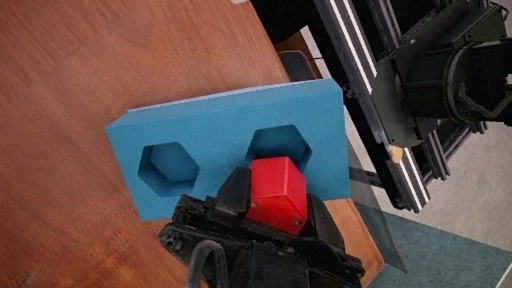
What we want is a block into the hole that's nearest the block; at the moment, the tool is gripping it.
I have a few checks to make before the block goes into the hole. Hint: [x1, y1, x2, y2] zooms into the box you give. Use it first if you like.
[180, 70, 350, 240]
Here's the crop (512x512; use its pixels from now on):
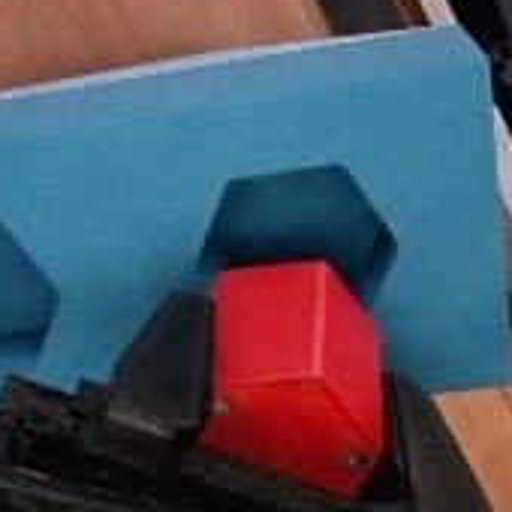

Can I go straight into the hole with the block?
Not yet. Swing the block's back end 2° right and 6° towards the camera, pivoting on its leading end. Shift the block 0.28 cm right and 1.76 cm towards the camera. Then slide it straight in.

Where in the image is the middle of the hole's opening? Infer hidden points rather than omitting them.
[297, 258]

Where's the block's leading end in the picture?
[283, 338]

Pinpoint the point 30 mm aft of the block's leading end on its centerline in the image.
[275, 428]

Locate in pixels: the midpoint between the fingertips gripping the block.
[277, 377]

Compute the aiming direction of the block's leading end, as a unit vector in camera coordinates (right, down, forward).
[0.11, -0.48, 0.87]

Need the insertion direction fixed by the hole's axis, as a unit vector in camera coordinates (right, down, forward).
[0.07, -0.39, 0.92]

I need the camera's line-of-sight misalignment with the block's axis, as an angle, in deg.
36°

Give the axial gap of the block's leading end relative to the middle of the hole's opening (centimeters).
0.48 cm

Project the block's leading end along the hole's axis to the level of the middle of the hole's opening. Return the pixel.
[284, 327]

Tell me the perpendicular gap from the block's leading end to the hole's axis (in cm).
1.79 cm
